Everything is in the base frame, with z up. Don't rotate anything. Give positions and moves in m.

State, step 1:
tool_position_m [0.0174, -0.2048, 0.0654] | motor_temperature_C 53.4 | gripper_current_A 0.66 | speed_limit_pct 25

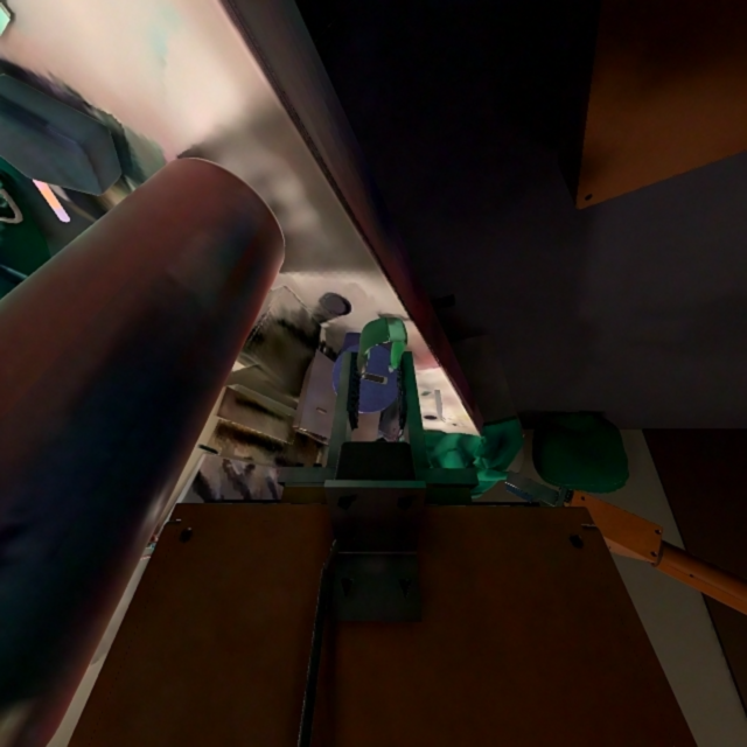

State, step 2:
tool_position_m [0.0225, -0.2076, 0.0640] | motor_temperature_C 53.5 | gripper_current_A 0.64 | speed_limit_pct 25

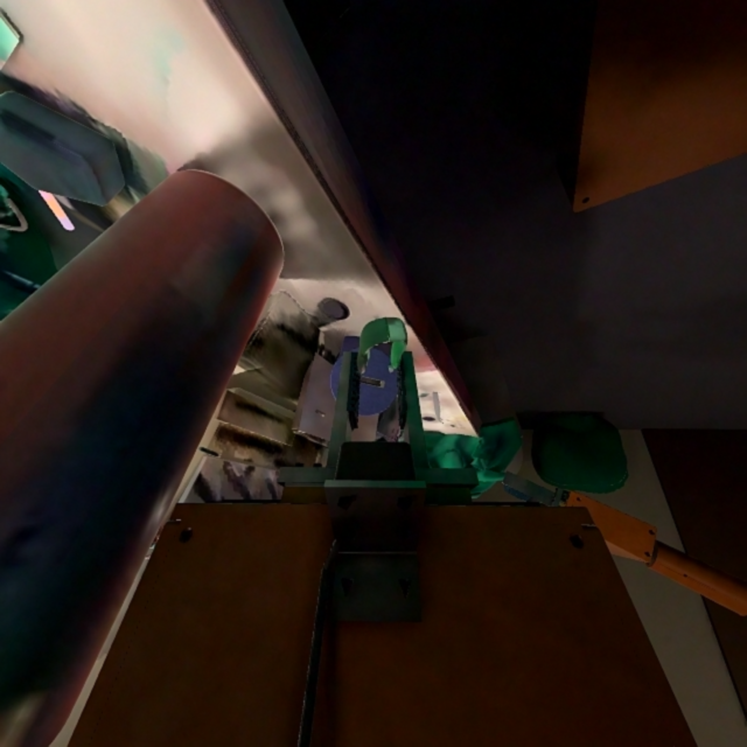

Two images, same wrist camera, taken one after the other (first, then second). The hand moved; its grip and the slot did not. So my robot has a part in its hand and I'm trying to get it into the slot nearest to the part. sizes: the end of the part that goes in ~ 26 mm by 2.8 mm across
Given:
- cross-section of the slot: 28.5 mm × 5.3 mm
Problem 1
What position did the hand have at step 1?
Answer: [0.0174, -0.2048, 0.0654]

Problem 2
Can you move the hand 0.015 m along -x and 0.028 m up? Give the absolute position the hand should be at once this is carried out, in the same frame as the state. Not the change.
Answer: [0.0075, -0.2076, 0.0920]

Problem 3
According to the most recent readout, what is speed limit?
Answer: 25%
